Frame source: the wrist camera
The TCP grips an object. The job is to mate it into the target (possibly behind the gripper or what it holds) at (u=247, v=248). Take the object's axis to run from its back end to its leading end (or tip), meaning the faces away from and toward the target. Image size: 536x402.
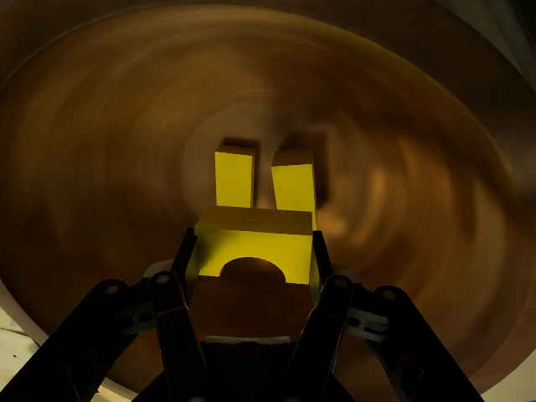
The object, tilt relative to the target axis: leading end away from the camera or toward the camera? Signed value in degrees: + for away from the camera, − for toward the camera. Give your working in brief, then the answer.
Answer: If it were straight, the object would be seen about 39° from end-on
It's seen about 29° from end-on
Its back end leans 39 - 29 = 10° toward the camera, so its leading end points away from the camera
=> +10
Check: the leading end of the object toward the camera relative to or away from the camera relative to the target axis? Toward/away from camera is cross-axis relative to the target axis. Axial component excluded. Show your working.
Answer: Leading end at (259, 230), target at (247, 248)
Gap along the axis ≈ 3.9 mm
Pushed straight in, it lands at (260, 226)
Its miss has a component of 24.8 px toward the camera
Scale that way ≈ 1.22 px/mm
Offset = 24.8 / 1.22 = 20.3 mm
=> toward
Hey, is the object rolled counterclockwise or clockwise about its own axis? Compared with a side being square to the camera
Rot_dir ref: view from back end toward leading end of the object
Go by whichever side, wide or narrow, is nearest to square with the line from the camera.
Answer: counterclockwise
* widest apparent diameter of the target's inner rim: 420 px
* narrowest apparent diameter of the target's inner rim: 332 px
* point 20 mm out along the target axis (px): (241, 270)
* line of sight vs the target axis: 42°
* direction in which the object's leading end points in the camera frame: [0.11, -0.38, 0.92]
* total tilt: 10°
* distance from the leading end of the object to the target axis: 20.7 mm
